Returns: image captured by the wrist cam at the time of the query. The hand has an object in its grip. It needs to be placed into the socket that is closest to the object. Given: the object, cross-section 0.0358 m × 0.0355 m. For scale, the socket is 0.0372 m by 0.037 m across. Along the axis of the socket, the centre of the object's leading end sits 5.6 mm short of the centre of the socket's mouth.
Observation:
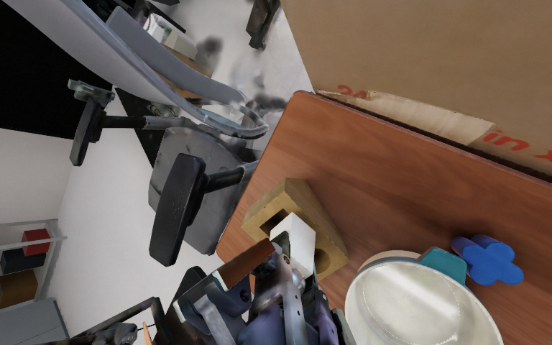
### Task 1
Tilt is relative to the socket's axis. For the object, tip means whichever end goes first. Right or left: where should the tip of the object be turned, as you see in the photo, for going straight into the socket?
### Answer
left
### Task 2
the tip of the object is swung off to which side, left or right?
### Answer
right
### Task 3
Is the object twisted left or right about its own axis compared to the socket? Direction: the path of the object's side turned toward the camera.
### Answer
Left
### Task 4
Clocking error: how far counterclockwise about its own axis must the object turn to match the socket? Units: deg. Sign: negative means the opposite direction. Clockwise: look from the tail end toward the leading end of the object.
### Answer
-5
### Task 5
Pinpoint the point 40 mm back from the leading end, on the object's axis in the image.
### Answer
(290, 257)
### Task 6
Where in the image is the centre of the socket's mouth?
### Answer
(281, 228)
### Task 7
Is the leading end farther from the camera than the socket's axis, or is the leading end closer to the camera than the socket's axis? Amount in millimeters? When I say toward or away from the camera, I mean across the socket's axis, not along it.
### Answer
Closer, 1.3 mm
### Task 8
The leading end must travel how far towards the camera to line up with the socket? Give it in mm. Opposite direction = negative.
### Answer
-1.3
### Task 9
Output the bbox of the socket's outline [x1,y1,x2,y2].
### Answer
[258, 207, 305, 248]
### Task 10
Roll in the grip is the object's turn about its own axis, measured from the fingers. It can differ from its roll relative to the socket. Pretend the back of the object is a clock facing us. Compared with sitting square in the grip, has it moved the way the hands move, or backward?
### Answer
It has moved backward, 5°.
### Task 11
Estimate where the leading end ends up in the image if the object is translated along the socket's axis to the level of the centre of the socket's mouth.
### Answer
(292, 228)
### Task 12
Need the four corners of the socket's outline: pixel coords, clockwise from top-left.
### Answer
(258, 227), (283, 207), (305, 230), (280, 248)
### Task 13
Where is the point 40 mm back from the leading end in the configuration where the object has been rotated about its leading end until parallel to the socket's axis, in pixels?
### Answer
(293, 256)
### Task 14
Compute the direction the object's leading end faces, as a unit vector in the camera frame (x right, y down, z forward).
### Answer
[0.13, -0.34, 0.93]
